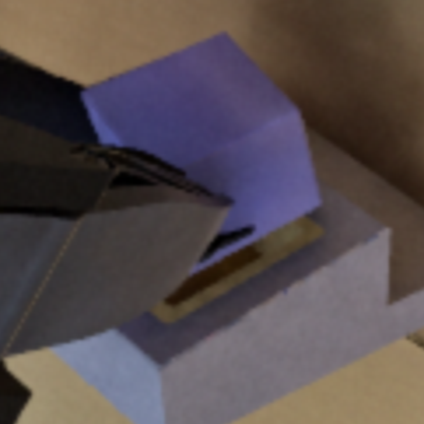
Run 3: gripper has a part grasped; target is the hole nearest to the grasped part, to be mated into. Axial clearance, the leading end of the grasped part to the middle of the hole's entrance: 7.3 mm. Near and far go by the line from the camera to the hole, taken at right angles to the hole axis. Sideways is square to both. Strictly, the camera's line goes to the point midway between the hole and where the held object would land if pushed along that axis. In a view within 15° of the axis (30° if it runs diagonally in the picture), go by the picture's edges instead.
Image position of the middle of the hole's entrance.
[191, 228]
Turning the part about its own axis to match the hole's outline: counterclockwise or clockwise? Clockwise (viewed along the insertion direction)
Counterclockwise
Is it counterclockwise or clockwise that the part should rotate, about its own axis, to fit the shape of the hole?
Counterclockwise
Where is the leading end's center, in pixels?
[223, 197]
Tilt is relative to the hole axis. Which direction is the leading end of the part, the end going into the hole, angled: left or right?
right
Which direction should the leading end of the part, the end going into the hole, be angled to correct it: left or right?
left
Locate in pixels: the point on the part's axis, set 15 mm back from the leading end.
[206, 148]
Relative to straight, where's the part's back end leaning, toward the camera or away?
It's leaning toward the camera.
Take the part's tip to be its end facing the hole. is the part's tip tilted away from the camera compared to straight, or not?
yes
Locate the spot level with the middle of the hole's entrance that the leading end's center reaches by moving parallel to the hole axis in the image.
[224, 222]
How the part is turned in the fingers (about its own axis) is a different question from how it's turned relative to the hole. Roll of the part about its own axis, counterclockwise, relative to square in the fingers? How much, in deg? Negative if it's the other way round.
-10
